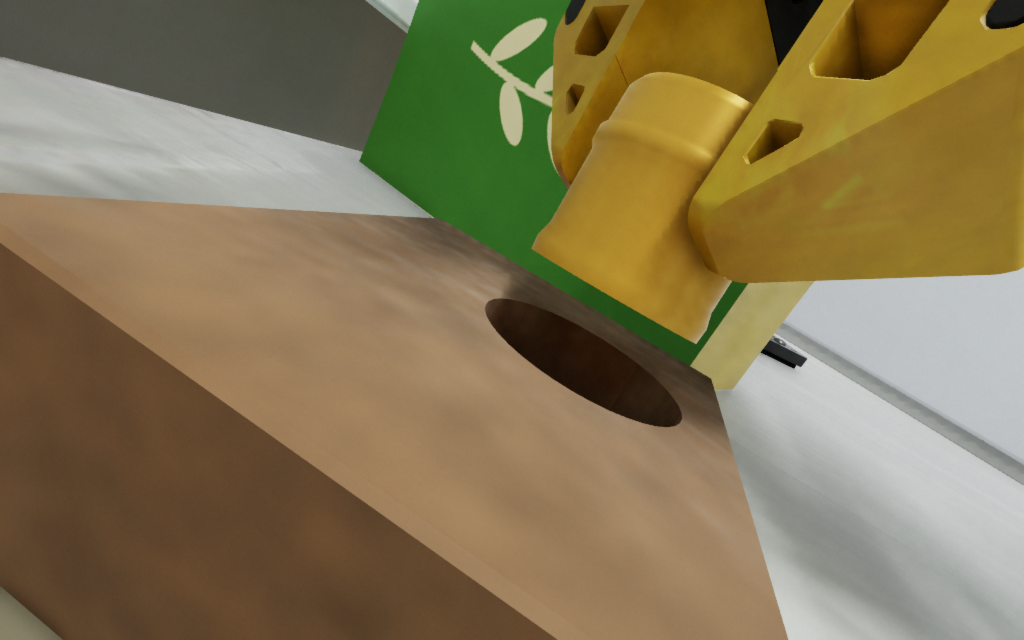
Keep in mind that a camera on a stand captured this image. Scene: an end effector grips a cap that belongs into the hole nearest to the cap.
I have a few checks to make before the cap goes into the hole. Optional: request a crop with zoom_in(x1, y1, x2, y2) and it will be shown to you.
zoom_in(350, 0, 880, 530)
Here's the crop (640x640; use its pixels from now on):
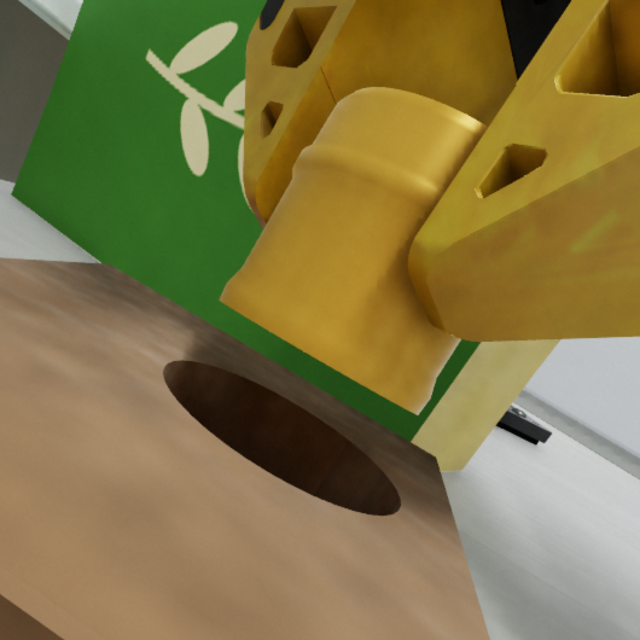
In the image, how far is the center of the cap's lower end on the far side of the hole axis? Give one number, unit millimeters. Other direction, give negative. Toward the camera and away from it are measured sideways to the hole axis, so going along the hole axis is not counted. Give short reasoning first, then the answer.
Lower end at (316, 355), hole at (282, 429)
Gap along the axis ≈ 10.0 mm
Pushed straight in, it lands at (282, 411)
Its miss has a component of 16.1 px away from the camera
Scale that way ≈ 1.71 px/mm
Offset = 16.1 / 1.71 = 9.4 mm
So: 9.4
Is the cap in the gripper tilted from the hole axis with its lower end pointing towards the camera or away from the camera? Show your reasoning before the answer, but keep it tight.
Lower end at (316, 355)
30 mm back along its center line: (426, 173)
If it were straight, that would be at (429, 168)
The difference has a component of 4.5 px away from the camera
At about 1.21 px/mm, that's 4.5 / 1.21 = 3.7 mm
Its rear end leans asin(3.7 / 30) = 7° that way, so its lower end points towards the camera
So: Towards
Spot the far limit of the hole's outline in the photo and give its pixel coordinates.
(296, 404)
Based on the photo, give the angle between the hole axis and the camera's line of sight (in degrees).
75 degrees
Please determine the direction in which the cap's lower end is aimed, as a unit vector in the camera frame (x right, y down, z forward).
[-0.49, 0.86, 0.15]
